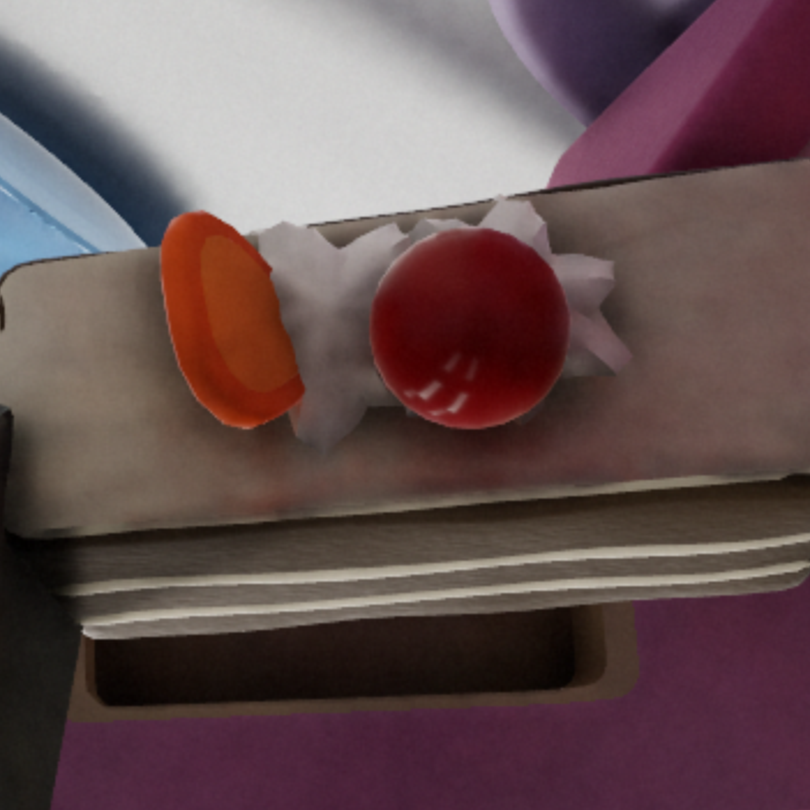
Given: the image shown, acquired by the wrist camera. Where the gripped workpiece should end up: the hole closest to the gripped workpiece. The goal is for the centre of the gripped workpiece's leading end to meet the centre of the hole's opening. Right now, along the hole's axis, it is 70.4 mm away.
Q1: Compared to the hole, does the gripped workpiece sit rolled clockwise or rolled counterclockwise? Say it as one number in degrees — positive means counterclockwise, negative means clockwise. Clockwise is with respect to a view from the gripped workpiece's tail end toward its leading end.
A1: 1.1

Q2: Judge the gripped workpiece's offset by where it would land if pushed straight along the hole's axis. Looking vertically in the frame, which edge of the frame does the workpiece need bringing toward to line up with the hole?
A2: The bottom edge

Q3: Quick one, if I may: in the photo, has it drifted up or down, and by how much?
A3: Up, 4 mm

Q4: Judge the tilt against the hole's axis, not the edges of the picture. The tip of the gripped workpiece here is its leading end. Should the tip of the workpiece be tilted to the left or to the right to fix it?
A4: The tip should be tilted to the left.

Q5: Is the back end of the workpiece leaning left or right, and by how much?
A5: Left, 6.8°

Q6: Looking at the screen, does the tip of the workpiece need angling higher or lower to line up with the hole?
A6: Higher

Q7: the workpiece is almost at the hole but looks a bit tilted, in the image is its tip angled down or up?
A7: its tip is angled down.

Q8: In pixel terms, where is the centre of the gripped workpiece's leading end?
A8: [430, 481]

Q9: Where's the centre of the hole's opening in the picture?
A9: [347, 589]

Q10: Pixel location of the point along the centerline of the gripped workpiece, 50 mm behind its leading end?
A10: [433, 270]

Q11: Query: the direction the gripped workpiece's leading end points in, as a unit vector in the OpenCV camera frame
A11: [-0.01, 0.40, 0.92]

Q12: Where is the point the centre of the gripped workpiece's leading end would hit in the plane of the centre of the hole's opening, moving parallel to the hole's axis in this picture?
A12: [364, 556]

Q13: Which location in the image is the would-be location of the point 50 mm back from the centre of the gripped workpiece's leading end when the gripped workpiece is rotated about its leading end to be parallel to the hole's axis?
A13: [525, 373]
